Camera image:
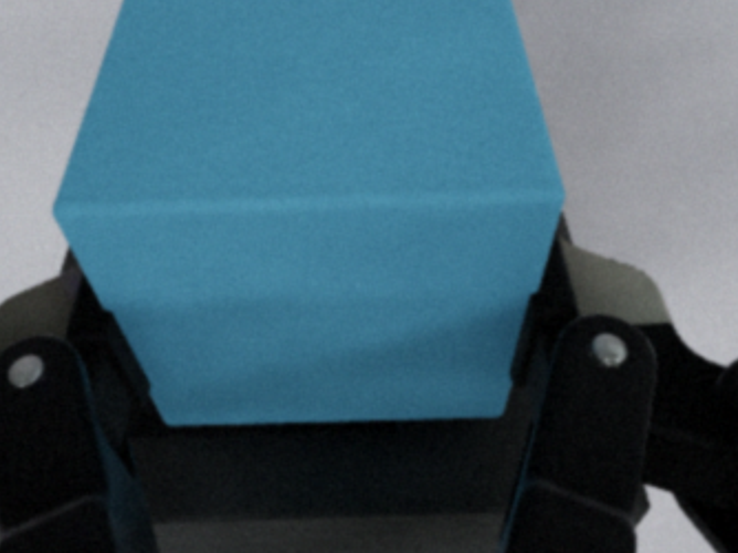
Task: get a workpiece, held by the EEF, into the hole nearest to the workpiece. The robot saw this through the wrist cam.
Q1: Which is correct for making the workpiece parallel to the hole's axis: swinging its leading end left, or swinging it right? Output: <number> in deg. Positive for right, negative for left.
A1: -1
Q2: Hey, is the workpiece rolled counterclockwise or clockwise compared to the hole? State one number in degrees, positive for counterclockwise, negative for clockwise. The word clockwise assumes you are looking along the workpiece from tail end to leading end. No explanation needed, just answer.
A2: -1
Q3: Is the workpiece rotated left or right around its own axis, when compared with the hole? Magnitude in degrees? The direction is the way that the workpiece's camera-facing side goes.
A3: left, 1 deg
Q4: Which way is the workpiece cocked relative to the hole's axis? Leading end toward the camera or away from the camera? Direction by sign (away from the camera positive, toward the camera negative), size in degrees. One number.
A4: 1
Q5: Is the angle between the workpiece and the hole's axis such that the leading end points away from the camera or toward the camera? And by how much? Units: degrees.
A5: away, 1 deg
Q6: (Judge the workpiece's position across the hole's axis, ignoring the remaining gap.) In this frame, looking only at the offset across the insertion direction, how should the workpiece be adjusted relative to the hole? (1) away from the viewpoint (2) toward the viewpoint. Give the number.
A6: 1
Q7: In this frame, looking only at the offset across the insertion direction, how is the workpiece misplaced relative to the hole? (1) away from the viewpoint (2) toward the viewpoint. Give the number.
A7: 2
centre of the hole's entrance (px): [248, 294]
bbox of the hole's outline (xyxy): [70, 183, 403, 440]
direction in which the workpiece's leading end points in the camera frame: [0.04, 0.66, 0.75]
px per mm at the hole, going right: 4.6
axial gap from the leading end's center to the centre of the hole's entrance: 1.12 cm
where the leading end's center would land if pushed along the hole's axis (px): [336, 311]
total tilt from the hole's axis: 2 deg
